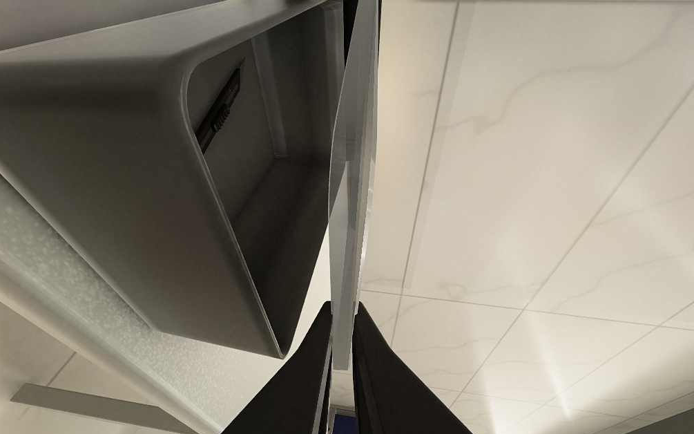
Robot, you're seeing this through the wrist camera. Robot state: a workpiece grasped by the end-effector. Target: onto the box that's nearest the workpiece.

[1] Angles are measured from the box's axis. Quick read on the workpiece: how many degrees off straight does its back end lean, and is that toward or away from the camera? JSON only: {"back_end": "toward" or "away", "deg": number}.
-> {"back_end": "away", "deg": 5.8}
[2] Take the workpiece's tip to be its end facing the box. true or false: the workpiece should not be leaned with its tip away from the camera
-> false
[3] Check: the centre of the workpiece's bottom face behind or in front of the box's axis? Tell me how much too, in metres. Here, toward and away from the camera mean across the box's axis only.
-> Hard to tell from this view: probably between 0.0040 m in front and 0.0070 m behind. I'd look again from closer, or from another side.
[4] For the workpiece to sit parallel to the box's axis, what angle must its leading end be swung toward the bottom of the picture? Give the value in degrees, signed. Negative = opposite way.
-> 0.2
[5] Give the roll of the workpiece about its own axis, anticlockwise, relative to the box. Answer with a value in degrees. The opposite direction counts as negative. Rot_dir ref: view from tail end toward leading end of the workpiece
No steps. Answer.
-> 6.5
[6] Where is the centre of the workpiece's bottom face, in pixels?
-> [350, 154]
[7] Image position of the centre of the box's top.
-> [318, 149]
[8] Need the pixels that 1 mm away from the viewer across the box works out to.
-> 0.4
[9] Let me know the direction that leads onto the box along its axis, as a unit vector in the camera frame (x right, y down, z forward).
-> [-0.99, -0.09, 0.11]
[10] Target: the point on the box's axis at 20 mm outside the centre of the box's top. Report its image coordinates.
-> [351, 151]
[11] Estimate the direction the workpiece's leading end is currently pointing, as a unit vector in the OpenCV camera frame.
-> [-1.00, -0.07, 0.01]
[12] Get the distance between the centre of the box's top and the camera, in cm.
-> 17.8 cm
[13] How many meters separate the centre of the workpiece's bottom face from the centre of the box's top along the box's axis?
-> 0.0200 m
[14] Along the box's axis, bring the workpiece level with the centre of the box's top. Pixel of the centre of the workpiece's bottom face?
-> [317, 152]
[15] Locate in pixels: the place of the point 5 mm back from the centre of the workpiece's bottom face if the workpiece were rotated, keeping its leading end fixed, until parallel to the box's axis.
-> [359, 155]
